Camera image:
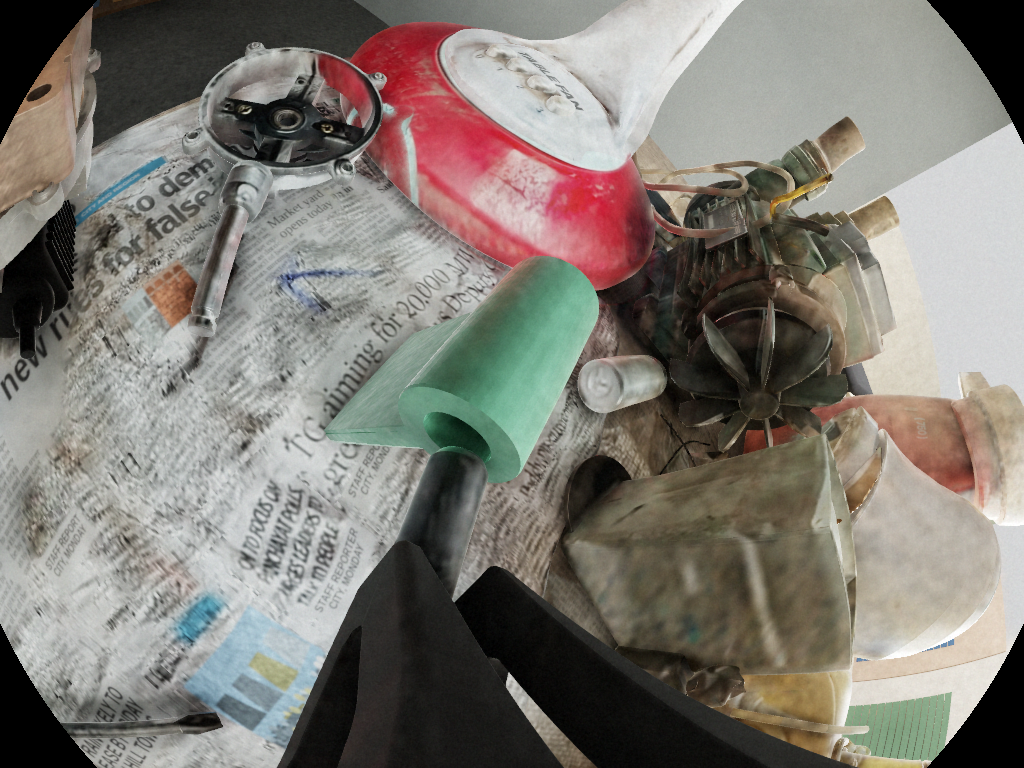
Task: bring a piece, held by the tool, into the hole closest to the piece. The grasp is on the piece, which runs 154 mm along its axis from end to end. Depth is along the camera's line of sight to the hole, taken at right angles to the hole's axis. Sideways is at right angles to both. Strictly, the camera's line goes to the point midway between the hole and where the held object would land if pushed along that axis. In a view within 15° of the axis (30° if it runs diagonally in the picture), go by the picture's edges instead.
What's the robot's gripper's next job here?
Swing the piece's rear end 10.8 deg to the left and 7.6 deg away from the viewer, pivoting on its leading end. Move the piece 3 mm to the left and 5 mm toward the viewer. Then push it straight in.
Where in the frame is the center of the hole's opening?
(456, 439)
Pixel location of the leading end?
(461, 460)
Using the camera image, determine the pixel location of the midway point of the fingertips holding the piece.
(432, 580)
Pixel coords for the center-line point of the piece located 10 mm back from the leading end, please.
(446, 501)
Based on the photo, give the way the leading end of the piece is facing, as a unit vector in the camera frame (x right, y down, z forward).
[0.21, -0.68, 0.71]
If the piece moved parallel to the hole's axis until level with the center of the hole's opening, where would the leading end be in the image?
(464, 456)
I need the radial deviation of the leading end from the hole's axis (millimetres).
6 mm
